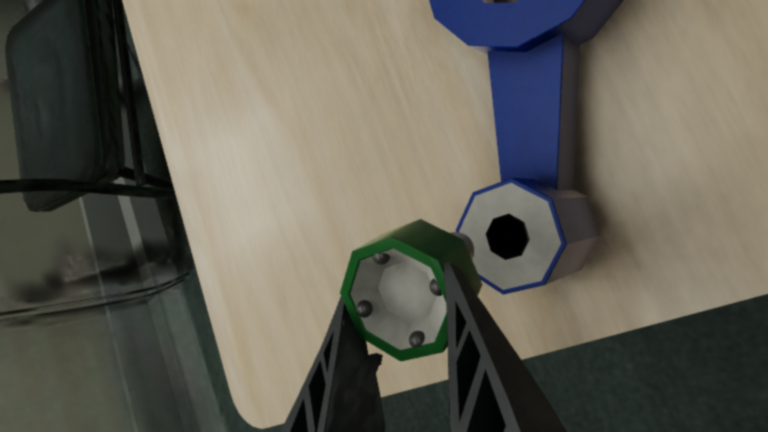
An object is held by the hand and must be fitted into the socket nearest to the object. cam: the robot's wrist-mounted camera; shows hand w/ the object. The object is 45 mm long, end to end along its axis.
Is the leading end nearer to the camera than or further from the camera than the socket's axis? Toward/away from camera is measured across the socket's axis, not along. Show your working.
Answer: Leading end at (459, 247), socket at (507, 236)
Gap along the axis ≈ 16.8 mm
Pushed straight in, it lands at (483, 242)
Its miss has a component of 24.4 px further from the camera
Scale that way ≈ 2.75 px/mm
Offset = 24.4 / 2.75 = 8.9 mm
So: further
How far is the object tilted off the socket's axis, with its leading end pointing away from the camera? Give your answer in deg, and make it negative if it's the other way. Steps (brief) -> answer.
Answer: Leading end at (459, 247)
30 mm back along its center line: (421, 279)
If it were straight, that would be at (405, 256)
The difference has a component of 9.4 px nearer to the camera
At about 3.1 px/mm, that's 9.4 / 3.1 = 3.0 mm
Its back end leans asin(3.0 / 30) = 6° that way, so its leading end points further from the camera
So: 6
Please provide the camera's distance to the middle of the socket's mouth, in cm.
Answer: 17.7 cm
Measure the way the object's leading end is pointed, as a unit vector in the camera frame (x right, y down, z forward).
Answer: [0.46, -0.24, 0.85]
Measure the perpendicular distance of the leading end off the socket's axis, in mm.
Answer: 8.9 mm
